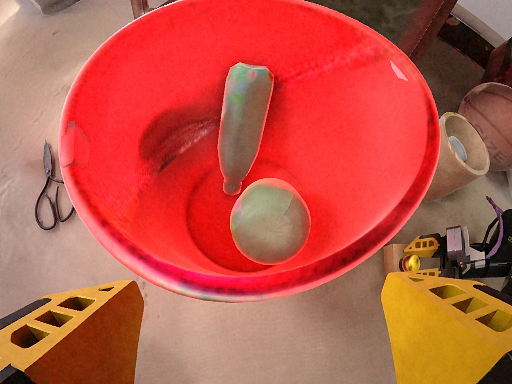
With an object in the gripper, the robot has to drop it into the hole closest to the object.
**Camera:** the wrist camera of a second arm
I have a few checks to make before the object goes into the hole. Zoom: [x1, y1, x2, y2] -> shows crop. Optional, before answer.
[350, 210, 450, 310]
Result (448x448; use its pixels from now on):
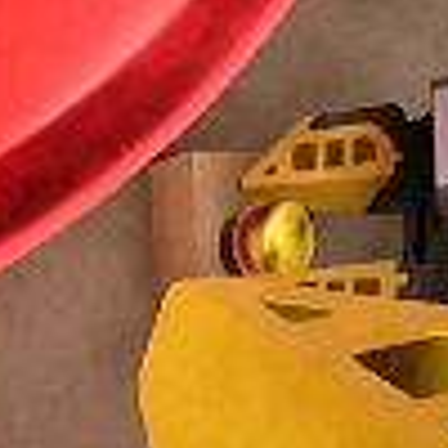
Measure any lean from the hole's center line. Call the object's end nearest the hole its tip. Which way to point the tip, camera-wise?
Away from the camera.
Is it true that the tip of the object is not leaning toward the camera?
No
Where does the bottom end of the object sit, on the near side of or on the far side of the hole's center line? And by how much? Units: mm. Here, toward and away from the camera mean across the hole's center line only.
Unclear from this view: probably between 4.0 mm to the near side and 6.0 mm to the far side. A closer look or another angle would help.
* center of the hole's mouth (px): (250,247)
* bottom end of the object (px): (260,243)
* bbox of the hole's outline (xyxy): [218, 207, 280, 287]
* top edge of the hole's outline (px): (242,208)
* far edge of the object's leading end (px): (285,236)
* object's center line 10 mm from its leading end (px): (278,240)
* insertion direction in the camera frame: [-0.09, 0.38, 0.92]
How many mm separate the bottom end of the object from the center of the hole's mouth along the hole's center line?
Can't tell exactly from this far: about 0 to 49 mm. A closer look would settle it.
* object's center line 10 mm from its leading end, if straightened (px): (275,239)
